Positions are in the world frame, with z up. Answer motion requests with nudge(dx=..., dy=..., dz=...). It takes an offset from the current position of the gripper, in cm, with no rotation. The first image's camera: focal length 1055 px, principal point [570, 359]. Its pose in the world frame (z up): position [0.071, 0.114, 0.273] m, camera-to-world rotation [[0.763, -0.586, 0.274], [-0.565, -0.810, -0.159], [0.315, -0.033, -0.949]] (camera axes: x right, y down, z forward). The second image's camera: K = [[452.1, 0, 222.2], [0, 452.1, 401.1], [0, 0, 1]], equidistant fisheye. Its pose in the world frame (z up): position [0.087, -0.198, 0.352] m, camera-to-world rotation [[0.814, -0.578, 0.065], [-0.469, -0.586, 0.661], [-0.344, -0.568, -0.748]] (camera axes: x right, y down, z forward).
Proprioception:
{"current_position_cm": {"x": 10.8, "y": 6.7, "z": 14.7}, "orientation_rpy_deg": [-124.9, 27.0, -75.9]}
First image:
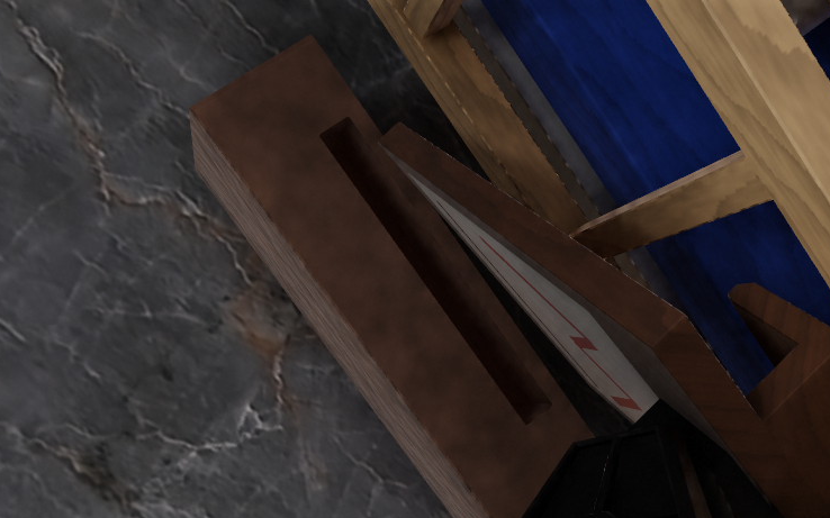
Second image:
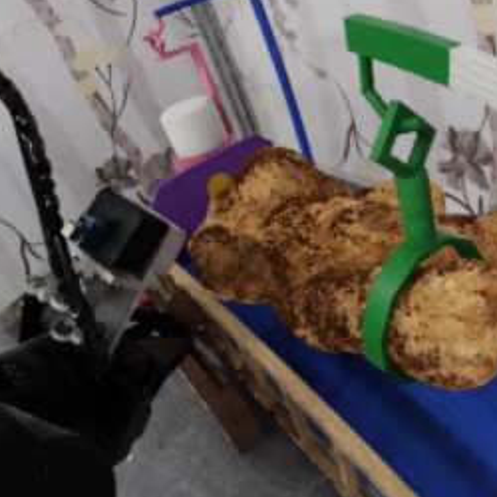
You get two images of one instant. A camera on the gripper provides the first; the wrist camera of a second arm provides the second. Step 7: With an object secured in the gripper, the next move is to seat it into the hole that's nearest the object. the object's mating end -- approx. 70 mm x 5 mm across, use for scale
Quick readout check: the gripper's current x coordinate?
10.8
